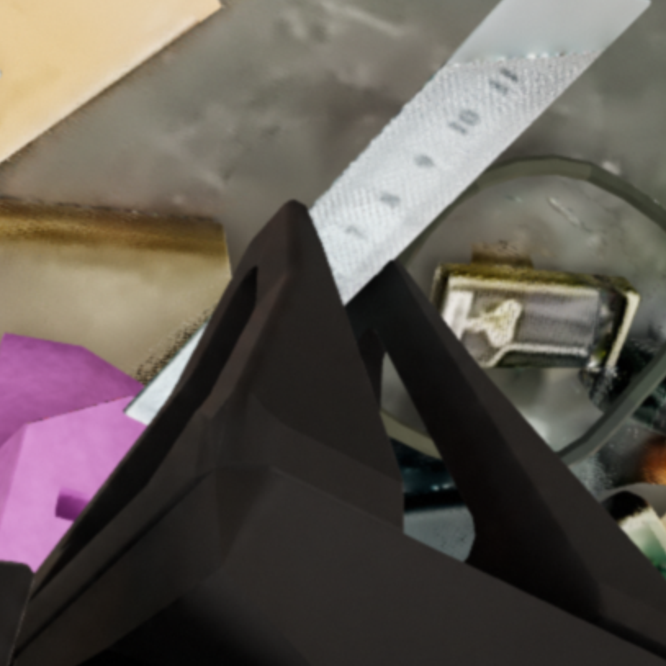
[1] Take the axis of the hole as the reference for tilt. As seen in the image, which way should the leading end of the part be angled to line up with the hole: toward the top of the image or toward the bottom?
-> top

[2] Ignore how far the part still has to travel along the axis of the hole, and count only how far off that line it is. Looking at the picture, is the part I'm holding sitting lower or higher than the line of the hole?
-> higher

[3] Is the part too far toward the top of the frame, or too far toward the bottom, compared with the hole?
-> Too far toward the top

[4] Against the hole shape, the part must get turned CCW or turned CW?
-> CCW
